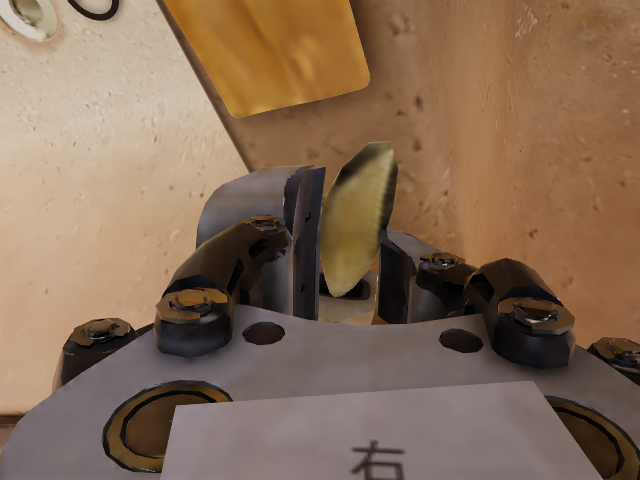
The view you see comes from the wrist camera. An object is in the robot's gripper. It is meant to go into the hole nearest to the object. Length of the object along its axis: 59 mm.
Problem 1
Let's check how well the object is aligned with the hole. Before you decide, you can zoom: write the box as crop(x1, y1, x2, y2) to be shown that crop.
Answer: crop(240, 180, 420, 360)
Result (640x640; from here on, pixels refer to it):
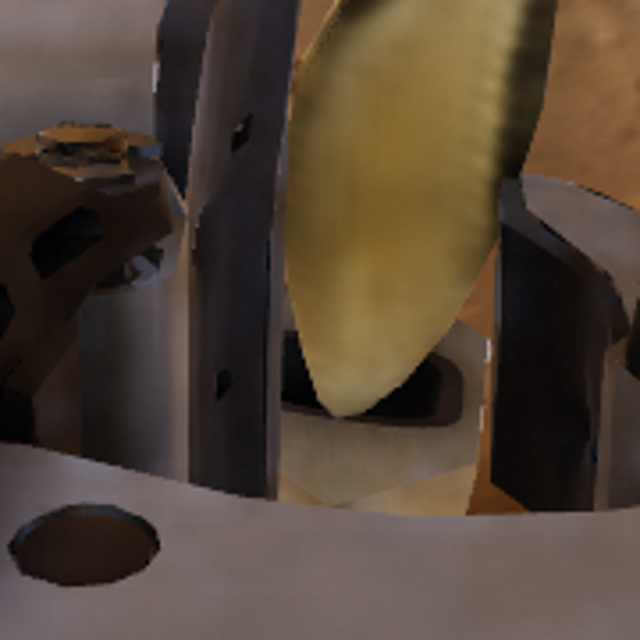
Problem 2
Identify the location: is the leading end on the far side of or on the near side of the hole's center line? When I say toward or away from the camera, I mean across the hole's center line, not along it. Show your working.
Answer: Leading end at (340, 412), hole at (349, 377)
Gap along the axis ≈ 1.6 mm
Pushed straight in, it lands at (338, 422)
Its miss has a component of 46.5 px to the near side
Scale that way ≈ 8.86 px/mm
Offset = 46.5 / 8.86 = 5.2 mm
So: near side
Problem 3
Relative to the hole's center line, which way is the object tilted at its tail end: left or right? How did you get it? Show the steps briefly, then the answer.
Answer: Leading end at (340, 412)
30 mm back along its center line: (409, 172)
If it were straight, that would be at (373, 190)
The difference has a component of 32.5 px right
At about 12.81 px/mm, that's 32.5 / 12.81 = 2.5 mm
Its tail end leans asin(2.5 / 30) = 5° that way, so its leading end points left
So: right
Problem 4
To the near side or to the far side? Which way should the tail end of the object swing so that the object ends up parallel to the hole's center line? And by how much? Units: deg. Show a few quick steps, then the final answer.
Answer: If it were straight, the object would be seen about 35° from end-on
It's seen about 41° from end-on
Its tail end leans 41 - 35 = 6° to the far side, so its leading end points to the near side
So: 6° to the near side
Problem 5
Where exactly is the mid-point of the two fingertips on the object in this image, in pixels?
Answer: (398, 241)
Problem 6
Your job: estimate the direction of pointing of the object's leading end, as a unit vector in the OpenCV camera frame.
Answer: [-0.16, 0.71, 0.69]
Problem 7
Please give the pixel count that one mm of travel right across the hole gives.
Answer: 10.8
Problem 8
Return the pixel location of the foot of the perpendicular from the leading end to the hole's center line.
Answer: (351, 367)
